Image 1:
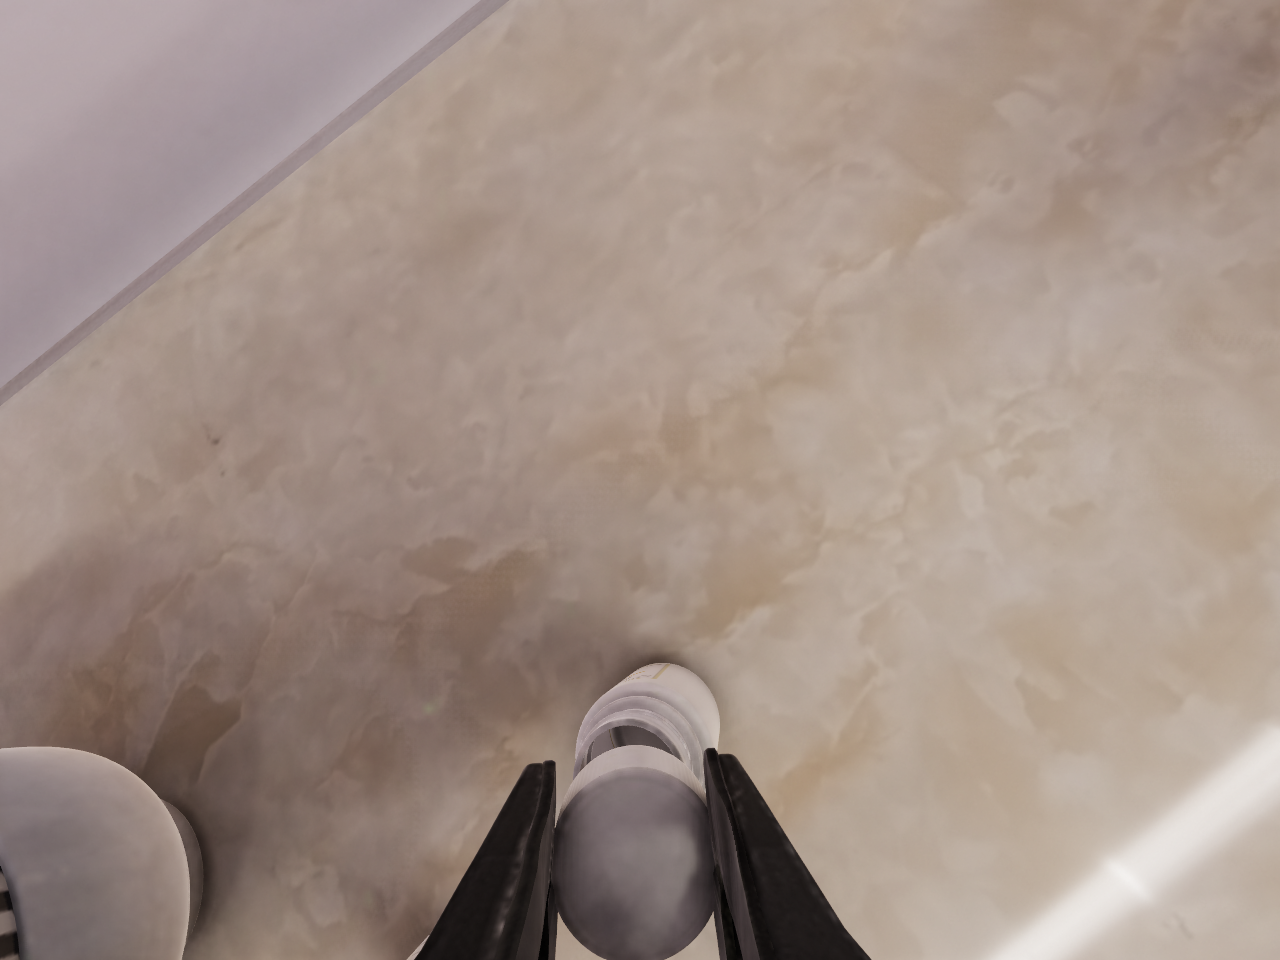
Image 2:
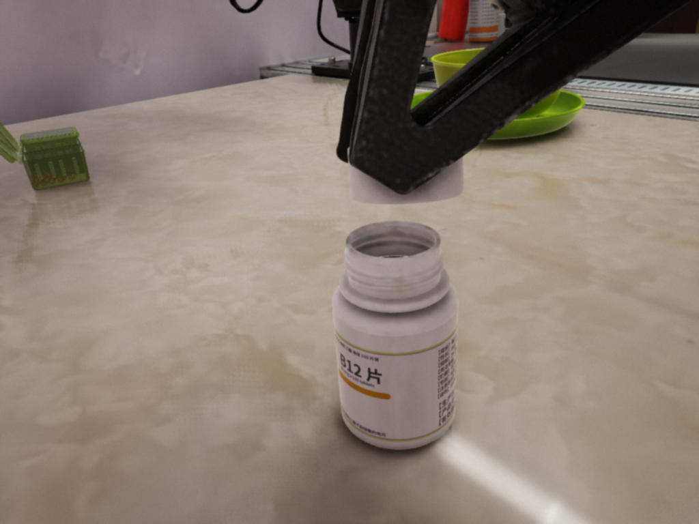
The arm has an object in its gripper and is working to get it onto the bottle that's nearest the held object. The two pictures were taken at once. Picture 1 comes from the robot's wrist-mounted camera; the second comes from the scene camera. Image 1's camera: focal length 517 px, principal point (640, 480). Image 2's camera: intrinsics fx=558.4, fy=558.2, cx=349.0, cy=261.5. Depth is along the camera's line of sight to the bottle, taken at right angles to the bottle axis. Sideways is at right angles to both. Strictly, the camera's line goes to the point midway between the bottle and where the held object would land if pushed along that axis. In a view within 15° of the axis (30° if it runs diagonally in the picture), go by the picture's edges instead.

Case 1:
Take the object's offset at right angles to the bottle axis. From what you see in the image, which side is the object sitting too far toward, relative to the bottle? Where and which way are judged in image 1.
The right
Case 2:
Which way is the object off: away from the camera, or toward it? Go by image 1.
away
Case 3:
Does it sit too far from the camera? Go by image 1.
Yes.
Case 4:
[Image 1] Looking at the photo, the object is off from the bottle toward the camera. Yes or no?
No
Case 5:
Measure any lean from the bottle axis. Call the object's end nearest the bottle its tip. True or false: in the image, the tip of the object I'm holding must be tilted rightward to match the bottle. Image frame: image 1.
True
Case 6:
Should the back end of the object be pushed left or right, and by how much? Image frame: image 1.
Left, 10°
